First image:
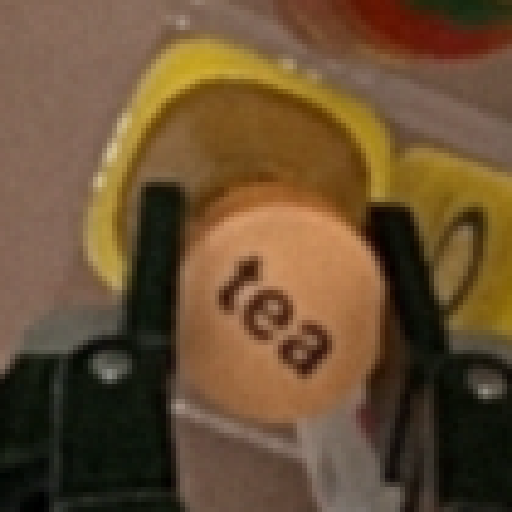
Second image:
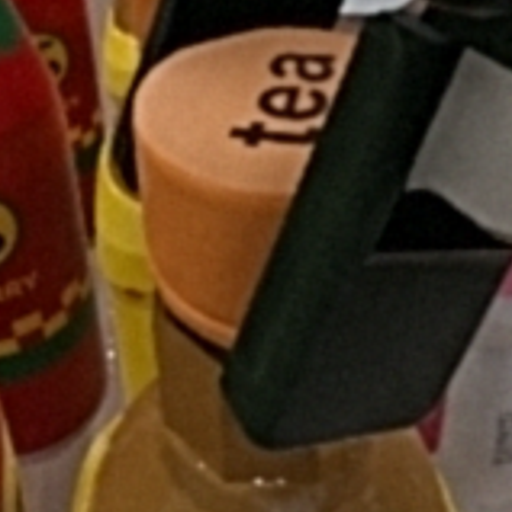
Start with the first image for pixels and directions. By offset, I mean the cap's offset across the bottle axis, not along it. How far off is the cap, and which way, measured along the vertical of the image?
4 mm toward the bottom
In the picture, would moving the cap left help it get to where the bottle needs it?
Yes
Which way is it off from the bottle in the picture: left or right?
Right
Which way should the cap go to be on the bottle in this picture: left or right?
left
